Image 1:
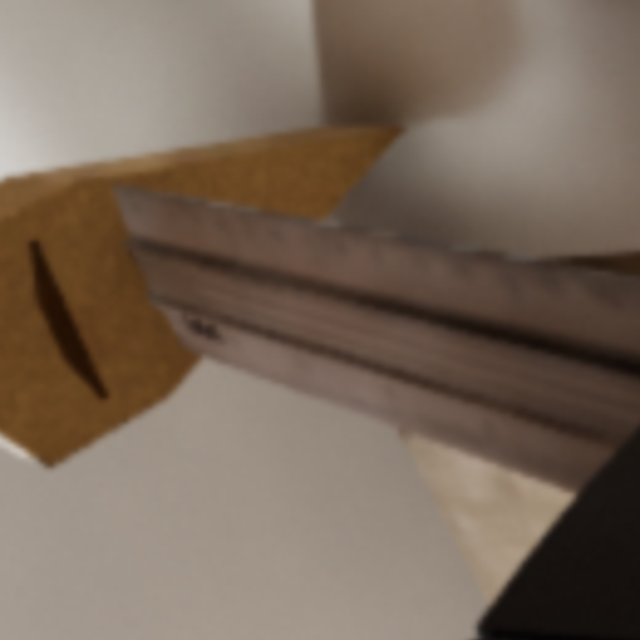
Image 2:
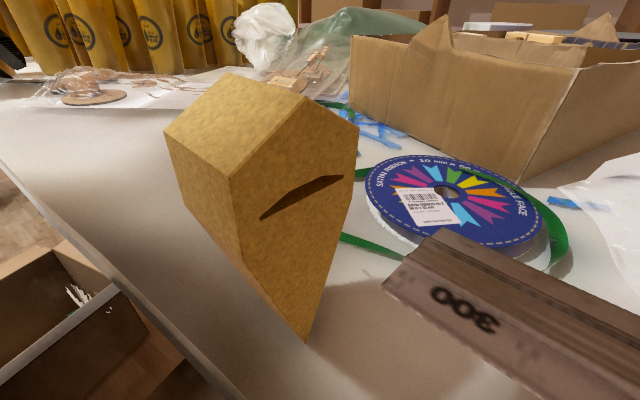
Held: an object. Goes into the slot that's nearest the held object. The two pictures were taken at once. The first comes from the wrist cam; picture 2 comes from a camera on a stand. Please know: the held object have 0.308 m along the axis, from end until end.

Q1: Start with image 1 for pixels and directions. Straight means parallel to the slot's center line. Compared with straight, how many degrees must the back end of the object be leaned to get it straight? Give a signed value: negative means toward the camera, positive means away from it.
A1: +1.9°
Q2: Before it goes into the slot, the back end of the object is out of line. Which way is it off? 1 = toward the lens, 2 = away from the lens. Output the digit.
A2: 1
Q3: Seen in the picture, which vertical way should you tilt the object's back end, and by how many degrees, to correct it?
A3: Up, 2.4°
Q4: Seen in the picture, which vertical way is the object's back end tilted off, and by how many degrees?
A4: Down, 2.4°
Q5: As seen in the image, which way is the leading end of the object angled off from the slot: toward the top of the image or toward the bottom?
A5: top
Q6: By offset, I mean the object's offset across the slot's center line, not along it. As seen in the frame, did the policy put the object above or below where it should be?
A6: Above
